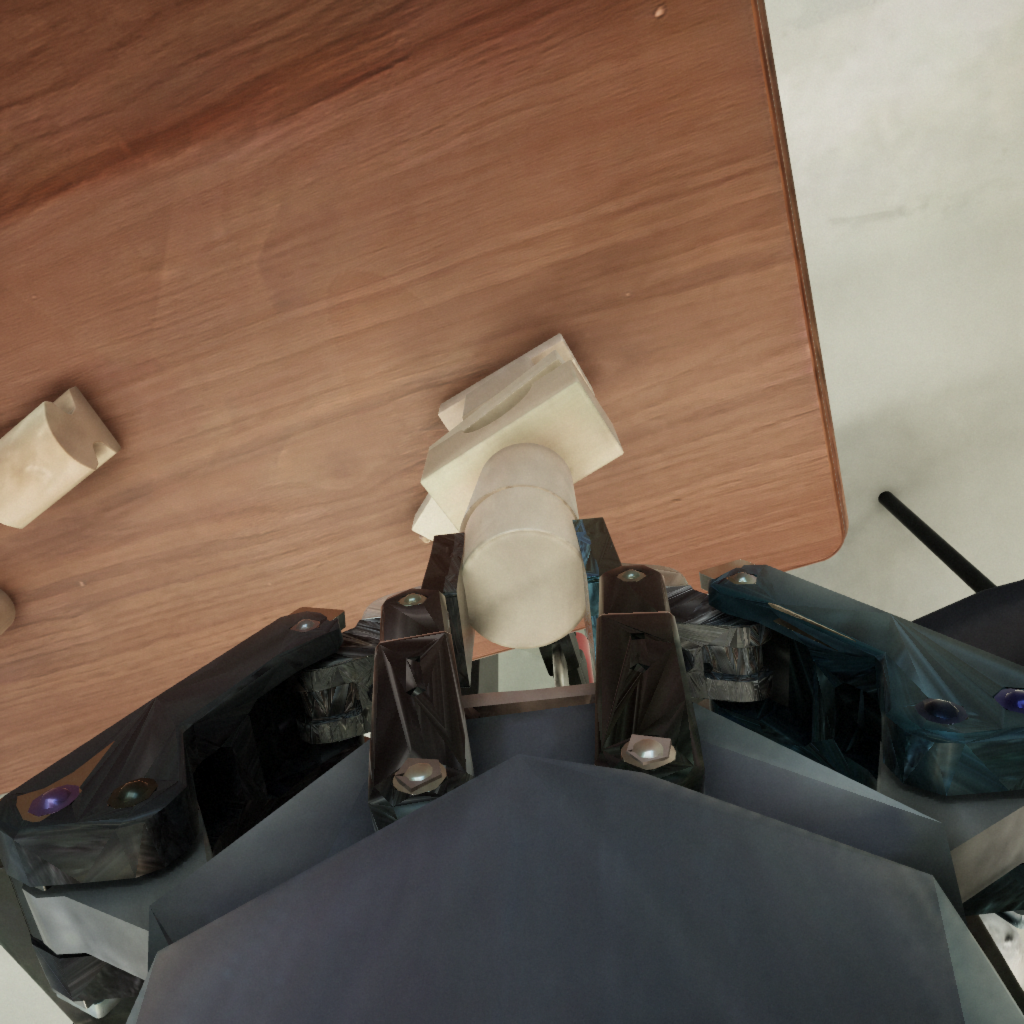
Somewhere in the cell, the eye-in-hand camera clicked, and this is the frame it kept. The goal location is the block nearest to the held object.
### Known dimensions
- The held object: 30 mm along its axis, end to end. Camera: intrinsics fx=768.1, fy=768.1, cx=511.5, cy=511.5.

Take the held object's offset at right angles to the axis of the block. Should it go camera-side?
No.
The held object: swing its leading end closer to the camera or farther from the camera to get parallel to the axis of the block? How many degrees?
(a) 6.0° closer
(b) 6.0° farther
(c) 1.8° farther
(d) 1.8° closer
a
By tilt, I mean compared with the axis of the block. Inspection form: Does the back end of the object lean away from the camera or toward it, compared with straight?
The back end leans 6.0° toward the camera.
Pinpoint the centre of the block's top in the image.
[520, 541]
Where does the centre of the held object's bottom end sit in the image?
[521, 540]
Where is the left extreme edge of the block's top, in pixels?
[458, 545]
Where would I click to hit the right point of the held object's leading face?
[579, 537]
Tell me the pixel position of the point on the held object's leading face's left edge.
[463, 543]
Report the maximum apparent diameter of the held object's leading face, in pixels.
115
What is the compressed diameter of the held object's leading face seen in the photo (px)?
106
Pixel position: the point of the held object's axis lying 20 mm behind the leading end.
[523, 572]
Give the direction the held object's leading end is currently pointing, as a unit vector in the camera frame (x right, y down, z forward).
[-0.02, -0.33, 0.94]
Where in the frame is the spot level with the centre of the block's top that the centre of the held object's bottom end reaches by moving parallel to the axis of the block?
[521, 535]
